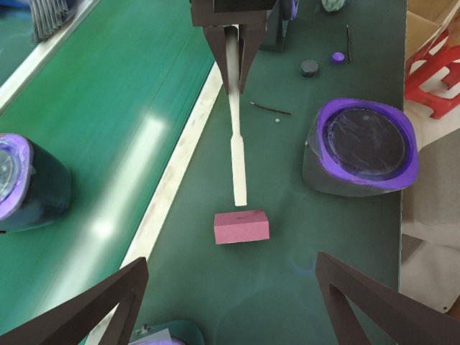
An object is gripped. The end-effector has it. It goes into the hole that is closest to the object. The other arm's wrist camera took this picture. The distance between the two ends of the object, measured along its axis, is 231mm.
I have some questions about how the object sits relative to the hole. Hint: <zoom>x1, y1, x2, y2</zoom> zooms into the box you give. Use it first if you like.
<zoom>190, 150, 290, 250</zoom>
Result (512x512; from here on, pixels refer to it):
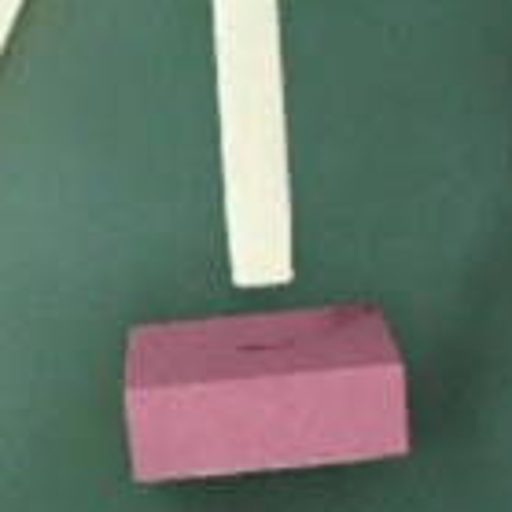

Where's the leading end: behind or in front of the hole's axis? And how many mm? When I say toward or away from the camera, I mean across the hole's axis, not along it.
Can't tell exactly from this view: probably between 7 mm in front and 3 mm behind. A closer look or another angle would help.

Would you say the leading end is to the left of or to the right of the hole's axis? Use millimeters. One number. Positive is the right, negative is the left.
1

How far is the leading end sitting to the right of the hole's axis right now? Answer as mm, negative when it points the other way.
1

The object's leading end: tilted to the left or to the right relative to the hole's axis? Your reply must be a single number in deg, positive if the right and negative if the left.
-1.0
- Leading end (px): [262, 284]
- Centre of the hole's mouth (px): [265, 347]
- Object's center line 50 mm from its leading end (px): [251, 113]
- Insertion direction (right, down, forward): [0.09, 0.97, 0.24]
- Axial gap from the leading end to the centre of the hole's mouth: 21 mm
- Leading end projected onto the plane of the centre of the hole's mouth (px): [268, 351]
